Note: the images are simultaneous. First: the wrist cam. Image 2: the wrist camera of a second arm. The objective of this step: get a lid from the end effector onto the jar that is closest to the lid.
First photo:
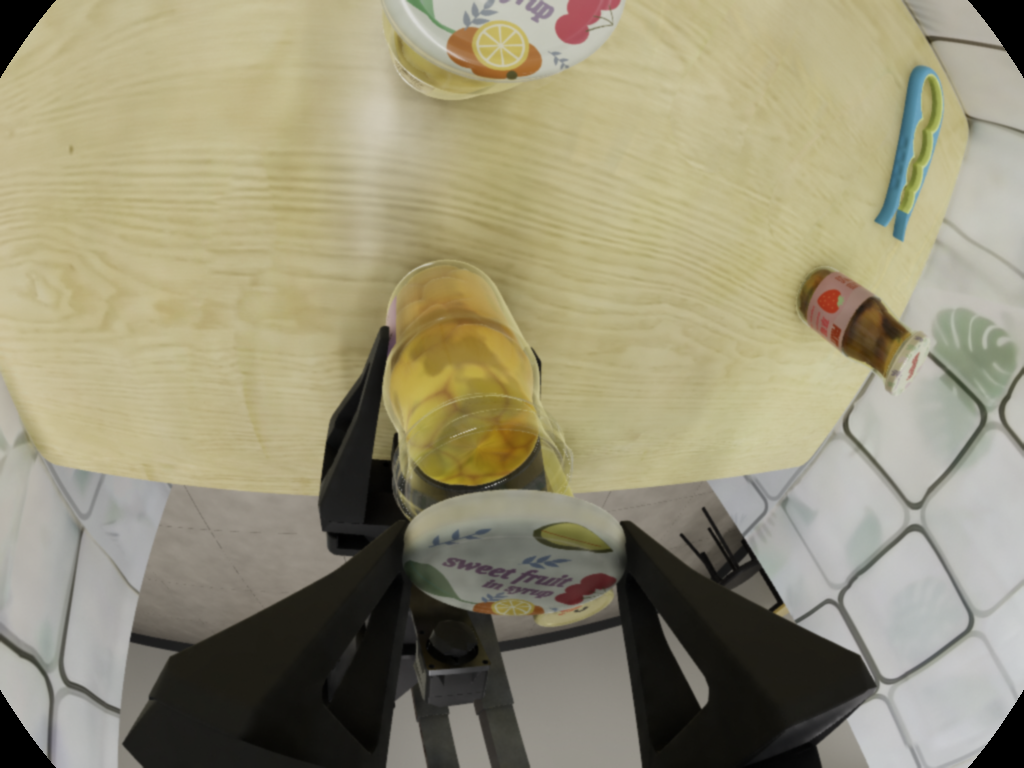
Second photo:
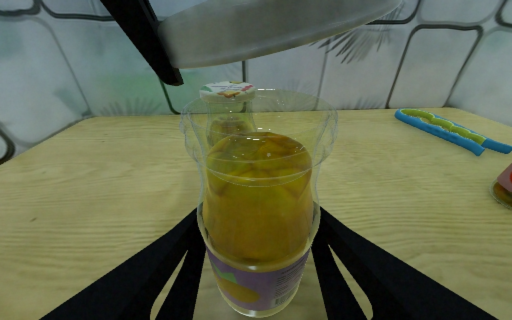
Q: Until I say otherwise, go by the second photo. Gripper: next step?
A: Swing the lid's tail end 13° right and 6° away from the camera, pivoting on its leading end. Move the lid 3.4 mm left. Then guide it straight on.
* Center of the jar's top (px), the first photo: (488, 493)
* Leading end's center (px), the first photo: (514, 552)
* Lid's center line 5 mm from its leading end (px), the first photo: (514, 568)
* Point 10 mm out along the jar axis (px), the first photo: (495, 520)
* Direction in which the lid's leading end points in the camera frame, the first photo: [0.01, -0.62, 0.78]
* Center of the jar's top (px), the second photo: (258, 103)
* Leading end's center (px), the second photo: (271, 32)
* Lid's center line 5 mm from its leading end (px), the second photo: (268, 10)
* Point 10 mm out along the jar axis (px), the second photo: (259, 73)
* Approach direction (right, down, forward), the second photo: [0.00, 0.82, 0.58]
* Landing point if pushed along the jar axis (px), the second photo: (268, 104)
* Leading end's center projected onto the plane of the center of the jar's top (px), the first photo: (498, 494)
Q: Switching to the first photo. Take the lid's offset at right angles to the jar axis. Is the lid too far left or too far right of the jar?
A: right
